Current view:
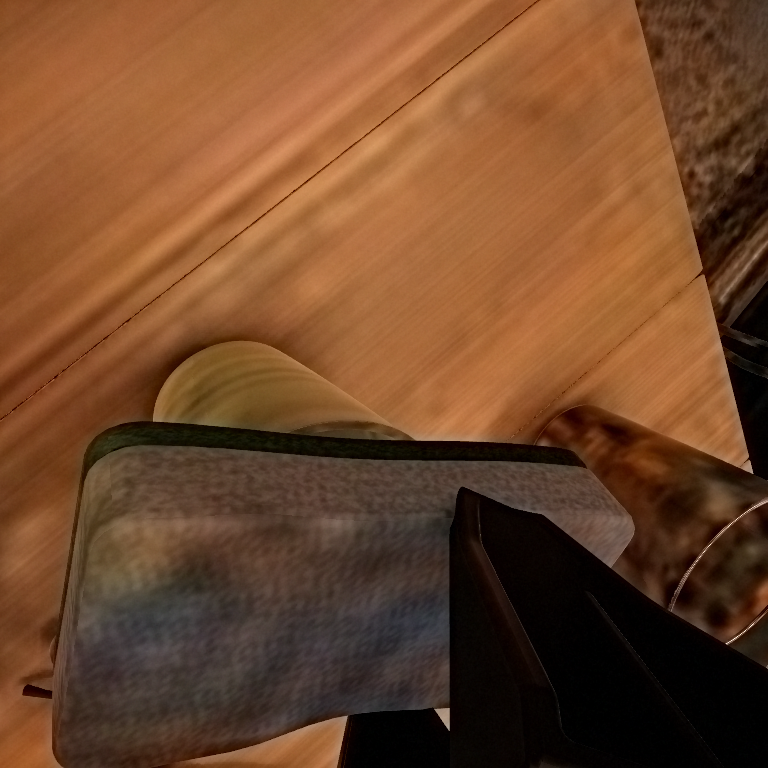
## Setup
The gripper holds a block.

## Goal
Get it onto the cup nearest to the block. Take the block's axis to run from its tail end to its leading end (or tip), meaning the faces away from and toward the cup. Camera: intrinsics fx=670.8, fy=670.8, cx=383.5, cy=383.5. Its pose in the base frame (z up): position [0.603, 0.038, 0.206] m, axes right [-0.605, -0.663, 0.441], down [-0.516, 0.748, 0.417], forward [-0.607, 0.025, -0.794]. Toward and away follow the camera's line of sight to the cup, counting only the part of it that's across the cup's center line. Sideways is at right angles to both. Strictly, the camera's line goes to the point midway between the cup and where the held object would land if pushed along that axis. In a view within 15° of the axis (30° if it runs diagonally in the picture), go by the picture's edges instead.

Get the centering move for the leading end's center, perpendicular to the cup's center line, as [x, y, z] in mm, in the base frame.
[-6.4, 8.0, 0.0]
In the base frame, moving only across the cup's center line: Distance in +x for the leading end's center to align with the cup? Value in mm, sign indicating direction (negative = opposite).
-6
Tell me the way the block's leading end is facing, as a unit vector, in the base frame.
[0.05, -0.17, -0.98]
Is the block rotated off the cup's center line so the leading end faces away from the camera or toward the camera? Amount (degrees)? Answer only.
6° toward
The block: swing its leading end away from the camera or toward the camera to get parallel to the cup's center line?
Away
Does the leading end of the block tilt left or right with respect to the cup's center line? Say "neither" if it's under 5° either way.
Right
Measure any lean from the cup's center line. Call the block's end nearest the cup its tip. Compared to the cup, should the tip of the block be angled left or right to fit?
Left.
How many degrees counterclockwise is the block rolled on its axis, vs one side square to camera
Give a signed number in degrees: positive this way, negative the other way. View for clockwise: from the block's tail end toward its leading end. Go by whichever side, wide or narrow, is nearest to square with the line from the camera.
-32
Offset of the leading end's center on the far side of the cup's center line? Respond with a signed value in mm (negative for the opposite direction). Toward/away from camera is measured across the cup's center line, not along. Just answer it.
-9
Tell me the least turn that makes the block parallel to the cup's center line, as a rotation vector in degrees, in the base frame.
[10, 3, 0]
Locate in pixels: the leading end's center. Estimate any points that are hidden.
(338, 550)
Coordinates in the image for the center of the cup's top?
(317, 558)
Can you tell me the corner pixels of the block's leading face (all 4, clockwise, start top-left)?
(92, 413), (588, 442), (476, 627), (51, 673)
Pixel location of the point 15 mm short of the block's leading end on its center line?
(358, 602)
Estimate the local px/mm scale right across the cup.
4.1
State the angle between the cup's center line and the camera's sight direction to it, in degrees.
45
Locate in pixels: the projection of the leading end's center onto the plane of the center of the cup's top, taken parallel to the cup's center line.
(321, 524)
